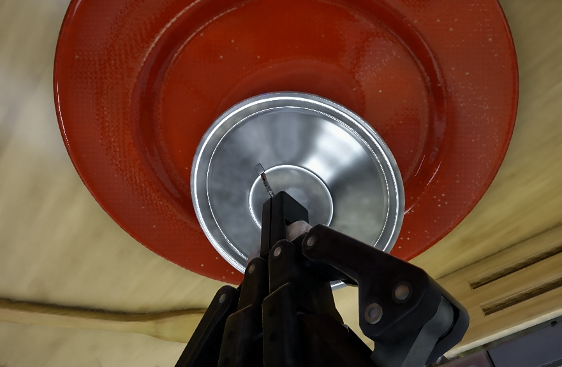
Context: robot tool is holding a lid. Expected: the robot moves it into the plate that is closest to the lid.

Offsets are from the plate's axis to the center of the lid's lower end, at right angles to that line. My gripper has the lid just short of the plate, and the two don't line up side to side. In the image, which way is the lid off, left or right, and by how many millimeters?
Left, 3.0 mm
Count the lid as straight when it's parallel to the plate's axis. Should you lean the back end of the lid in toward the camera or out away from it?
away
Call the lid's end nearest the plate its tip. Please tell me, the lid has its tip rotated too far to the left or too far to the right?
Too far to the right.
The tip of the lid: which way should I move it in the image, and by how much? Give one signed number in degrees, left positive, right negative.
13.8°
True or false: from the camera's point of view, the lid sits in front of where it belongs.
False
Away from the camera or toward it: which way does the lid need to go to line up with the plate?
toward
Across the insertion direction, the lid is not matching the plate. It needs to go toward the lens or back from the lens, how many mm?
Toward the lens, 12.8 mm.
